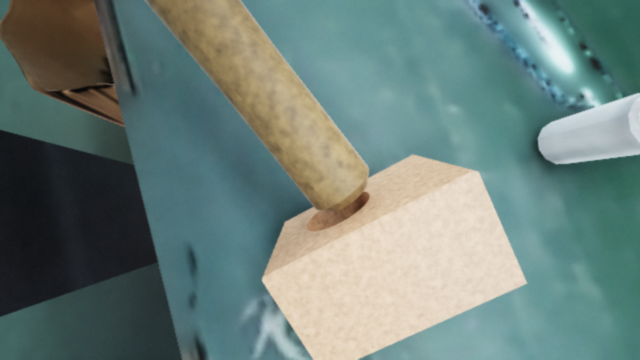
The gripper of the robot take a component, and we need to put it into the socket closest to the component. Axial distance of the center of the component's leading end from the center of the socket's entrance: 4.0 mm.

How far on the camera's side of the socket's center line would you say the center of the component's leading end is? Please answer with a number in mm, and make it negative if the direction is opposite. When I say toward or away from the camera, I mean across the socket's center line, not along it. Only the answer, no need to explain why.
4
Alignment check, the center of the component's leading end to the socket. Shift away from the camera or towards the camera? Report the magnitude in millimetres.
4 mm away
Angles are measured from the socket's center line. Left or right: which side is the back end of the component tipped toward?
Left
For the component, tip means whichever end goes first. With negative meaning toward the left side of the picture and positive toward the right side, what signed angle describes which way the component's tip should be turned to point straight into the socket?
-10°
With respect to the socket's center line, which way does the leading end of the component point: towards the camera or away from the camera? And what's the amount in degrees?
5° away
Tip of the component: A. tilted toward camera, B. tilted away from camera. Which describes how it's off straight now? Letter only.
B
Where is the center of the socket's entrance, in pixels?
(337, 210)
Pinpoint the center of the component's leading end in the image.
(347, 194)
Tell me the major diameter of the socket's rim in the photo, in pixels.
71
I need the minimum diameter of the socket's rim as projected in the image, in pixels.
22
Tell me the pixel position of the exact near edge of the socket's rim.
(342, 221)
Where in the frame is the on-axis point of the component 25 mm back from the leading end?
(291, 124)
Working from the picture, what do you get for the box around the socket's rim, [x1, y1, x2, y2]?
[306, 191, 369, 231]
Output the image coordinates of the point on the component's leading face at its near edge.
(353, 203)
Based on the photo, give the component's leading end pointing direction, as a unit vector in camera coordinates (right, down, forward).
[0.62, 0.75, 0.24]
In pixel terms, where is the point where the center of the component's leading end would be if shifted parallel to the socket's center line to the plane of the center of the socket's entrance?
(353, 206)
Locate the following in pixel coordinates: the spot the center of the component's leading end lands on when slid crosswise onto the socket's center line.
(331, 199)
